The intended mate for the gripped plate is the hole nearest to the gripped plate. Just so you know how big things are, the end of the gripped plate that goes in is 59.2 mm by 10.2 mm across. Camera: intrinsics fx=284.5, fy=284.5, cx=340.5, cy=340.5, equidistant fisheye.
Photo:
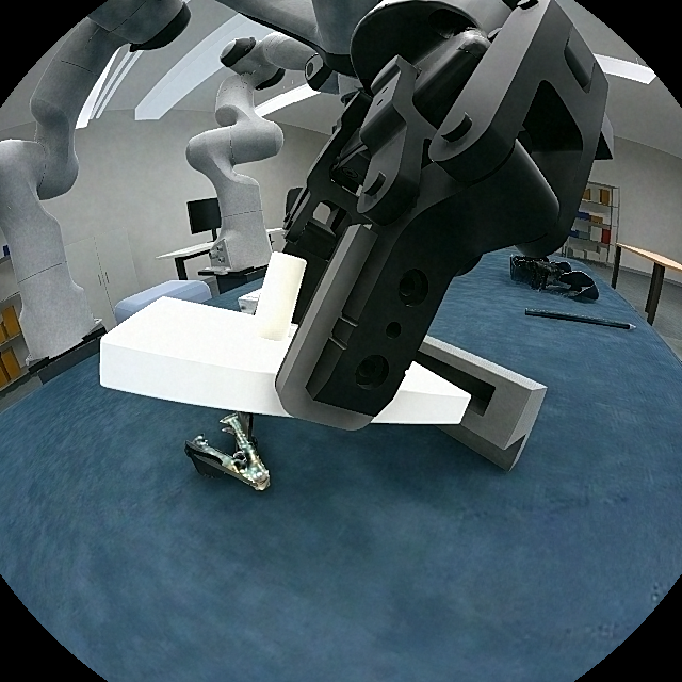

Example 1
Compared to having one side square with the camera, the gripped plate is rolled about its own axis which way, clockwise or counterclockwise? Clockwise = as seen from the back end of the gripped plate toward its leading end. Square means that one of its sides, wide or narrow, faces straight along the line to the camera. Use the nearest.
Clockwise
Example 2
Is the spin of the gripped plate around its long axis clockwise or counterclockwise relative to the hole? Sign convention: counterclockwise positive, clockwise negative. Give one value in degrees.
0
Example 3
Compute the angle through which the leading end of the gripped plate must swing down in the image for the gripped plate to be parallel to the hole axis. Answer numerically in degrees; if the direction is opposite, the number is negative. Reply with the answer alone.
-5
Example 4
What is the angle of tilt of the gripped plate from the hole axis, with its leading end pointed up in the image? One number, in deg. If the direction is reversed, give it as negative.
-5
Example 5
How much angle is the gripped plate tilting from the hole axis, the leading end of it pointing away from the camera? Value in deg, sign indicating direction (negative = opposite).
-14
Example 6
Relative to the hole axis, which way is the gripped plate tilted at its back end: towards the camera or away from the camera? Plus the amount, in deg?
Away, 14°
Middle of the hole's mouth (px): (427, 370)
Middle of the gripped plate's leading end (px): (415, 376)
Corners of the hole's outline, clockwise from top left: (382, 334), (496, 387), (483, 416), (374, 357)
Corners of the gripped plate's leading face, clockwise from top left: (382, 342), (473, 396), (460, 424), (376, 362)
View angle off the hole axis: 33°
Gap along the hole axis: 7 mm
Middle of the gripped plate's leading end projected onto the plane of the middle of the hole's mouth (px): (425, 376)
